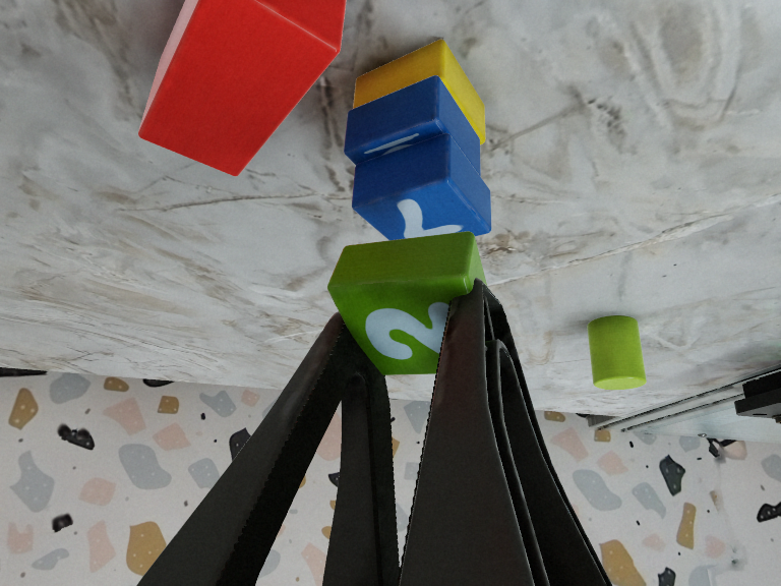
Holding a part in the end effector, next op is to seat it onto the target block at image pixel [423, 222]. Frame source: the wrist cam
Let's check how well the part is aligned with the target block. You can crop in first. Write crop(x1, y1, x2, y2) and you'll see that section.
crop(190, 0, 590, 400)
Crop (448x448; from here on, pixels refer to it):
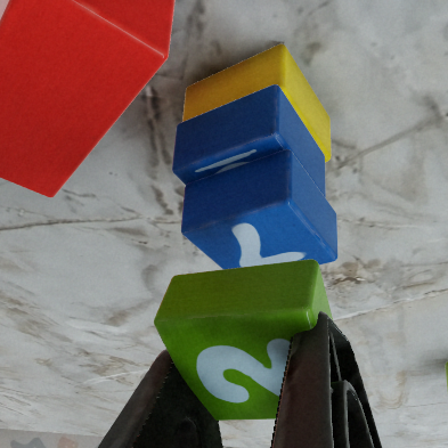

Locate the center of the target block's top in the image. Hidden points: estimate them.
(261, 248)

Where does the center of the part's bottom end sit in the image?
(261, 321)

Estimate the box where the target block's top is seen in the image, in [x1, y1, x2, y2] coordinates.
[178, 200, 340, 286]

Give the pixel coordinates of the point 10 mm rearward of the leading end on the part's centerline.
(252, 357)

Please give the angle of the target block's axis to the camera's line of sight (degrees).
58.6 degrees

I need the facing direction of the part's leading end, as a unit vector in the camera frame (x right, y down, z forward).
[0.21, -0.69, 0.69]

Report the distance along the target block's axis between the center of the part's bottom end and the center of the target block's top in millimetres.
24.4 mm

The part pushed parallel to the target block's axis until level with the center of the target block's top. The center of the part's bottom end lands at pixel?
(264, 217)

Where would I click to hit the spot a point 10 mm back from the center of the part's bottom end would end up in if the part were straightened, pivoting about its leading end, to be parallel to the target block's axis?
(260, 368)

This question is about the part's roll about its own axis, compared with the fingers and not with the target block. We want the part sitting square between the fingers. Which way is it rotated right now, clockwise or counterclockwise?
Right now it's rotated clockwise, by 10.6°.

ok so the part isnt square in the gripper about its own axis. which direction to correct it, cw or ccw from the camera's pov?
ccw

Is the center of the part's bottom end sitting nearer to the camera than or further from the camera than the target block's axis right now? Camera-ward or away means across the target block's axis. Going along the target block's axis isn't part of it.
Nearer

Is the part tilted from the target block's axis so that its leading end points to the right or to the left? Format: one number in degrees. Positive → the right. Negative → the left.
8.6

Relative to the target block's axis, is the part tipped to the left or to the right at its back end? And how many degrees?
Left, 8.6 degrees

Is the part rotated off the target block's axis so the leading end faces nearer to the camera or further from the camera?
Further

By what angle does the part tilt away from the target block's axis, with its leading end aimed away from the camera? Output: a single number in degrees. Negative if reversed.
21.6

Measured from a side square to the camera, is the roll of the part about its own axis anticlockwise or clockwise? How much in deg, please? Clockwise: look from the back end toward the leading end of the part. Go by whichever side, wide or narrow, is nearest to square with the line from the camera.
Anticlockwise, 25.2 degrees

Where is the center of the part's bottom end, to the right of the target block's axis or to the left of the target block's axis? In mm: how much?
Right, 0.4 mm

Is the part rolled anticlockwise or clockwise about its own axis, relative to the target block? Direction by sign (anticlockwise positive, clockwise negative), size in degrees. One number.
-11.4

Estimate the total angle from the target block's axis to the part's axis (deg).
23.2 degrees
